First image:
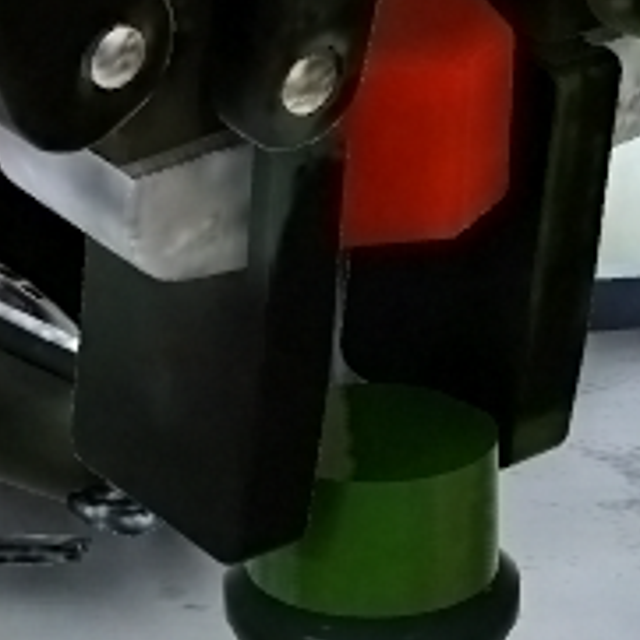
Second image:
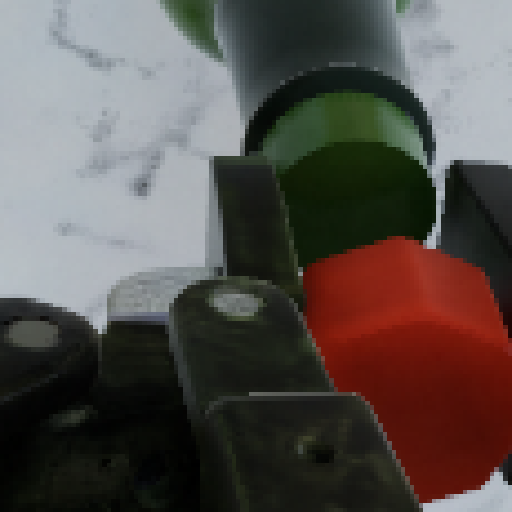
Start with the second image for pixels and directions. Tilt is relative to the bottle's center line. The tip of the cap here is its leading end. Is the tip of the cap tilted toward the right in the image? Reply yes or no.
no

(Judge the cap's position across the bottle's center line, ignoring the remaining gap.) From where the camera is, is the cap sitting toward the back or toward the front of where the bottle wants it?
back

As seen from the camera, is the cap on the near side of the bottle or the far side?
far

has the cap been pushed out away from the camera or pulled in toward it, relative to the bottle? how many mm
pushed out away from the camera, 2 mm

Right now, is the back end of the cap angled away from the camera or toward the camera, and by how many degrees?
Toward the camera, 5 degrees
